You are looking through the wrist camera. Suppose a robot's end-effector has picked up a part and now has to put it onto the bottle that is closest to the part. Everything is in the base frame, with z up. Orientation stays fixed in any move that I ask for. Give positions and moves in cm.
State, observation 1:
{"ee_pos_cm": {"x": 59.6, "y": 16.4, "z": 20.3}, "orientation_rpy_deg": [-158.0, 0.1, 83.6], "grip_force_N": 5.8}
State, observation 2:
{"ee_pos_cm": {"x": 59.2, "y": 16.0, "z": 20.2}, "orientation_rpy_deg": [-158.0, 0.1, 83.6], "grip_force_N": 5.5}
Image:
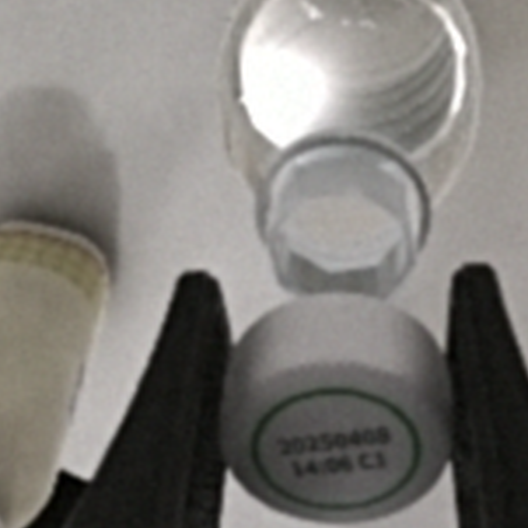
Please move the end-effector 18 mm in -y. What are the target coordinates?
{"x": 59.2, "y": 14.2, "z": 20.2}

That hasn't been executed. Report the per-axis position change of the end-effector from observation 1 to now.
{"x": -0.4, "y": -0.4, "z": -0.1}

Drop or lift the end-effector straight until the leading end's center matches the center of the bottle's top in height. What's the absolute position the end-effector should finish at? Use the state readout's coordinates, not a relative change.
{"x": 59.2, "y": 16.0, "z": 16.8}
